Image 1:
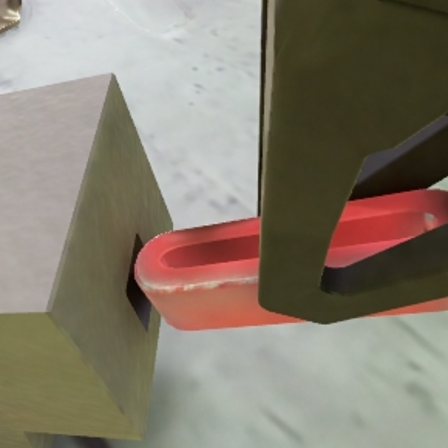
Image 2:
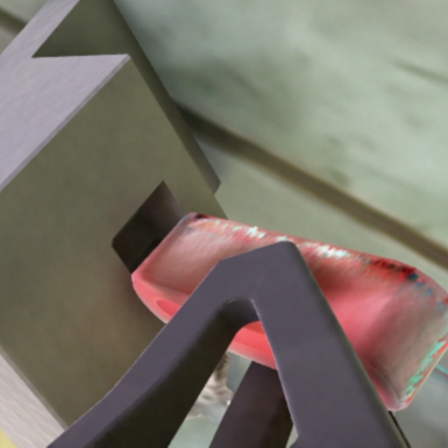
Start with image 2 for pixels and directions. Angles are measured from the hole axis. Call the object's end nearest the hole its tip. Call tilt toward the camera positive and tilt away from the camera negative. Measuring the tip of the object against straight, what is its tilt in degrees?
-5°
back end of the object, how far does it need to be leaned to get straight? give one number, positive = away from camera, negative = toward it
+5°
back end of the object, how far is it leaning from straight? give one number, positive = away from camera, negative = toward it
-5°
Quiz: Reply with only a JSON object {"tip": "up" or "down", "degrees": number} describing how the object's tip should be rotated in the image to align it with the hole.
{"tip": "down", "degrees": 5}
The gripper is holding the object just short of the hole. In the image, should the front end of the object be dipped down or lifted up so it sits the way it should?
down
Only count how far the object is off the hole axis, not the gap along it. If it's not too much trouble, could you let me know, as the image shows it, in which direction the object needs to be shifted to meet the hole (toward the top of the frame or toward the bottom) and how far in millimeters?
Toward the top of the frame, 4.3 mm
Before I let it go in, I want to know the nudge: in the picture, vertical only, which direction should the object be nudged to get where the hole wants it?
Up
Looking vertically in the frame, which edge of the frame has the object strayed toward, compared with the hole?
The bottom edge
